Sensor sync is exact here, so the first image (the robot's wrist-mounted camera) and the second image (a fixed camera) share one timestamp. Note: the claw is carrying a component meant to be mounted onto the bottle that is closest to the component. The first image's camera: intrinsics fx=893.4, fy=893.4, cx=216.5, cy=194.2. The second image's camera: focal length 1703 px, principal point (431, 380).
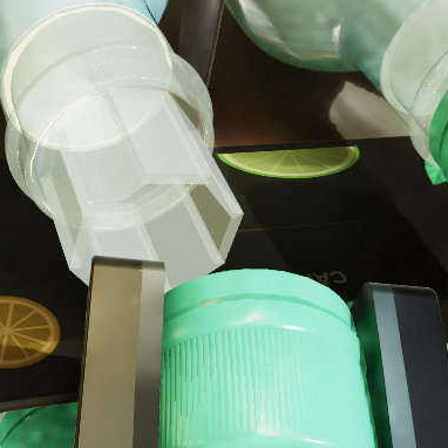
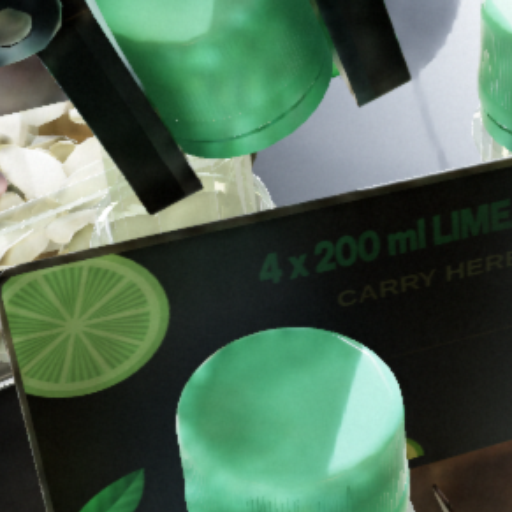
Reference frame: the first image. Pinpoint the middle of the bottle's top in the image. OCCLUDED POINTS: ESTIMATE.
(158, 241)
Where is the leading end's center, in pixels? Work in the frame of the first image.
(244, 337)
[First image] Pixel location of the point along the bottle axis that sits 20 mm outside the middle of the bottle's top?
(219, 381)
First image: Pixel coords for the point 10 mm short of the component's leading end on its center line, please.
(250, 417)
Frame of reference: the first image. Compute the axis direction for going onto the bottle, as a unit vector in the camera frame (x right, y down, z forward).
[-0.34, -0.64, 0.69]
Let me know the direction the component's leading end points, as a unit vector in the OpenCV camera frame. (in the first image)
[-0.05, -0.72, 0.69]
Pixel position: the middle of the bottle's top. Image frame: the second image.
(170, 125)
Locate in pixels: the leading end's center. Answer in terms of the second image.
(239, 80)
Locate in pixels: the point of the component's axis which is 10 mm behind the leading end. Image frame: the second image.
(212, 26)
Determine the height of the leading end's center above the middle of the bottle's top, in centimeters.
0.97
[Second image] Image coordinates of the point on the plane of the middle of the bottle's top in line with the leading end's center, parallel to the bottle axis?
(246, 141)
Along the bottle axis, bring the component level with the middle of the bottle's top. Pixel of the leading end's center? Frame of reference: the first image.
(214, 276)
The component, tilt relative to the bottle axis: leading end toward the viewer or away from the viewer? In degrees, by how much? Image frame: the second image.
10.2° away
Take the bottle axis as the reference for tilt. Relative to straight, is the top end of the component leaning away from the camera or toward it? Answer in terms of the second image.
It leans 10.2 degrees toward the camera.
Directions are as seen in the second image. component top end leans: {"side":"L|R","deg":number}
{"side":"L","deg":14.3}
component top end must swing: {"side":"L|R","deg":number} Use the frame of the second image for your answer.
{"side":"R","deg":14.3}
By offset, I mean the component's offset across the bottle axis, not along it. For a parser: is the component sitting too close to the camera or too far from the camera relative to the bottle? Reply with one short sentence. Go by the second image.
It is too close to the camera.
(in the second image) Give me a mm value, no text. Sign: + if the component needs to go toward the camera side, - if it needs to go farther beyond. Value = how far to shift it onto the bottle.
-5.1
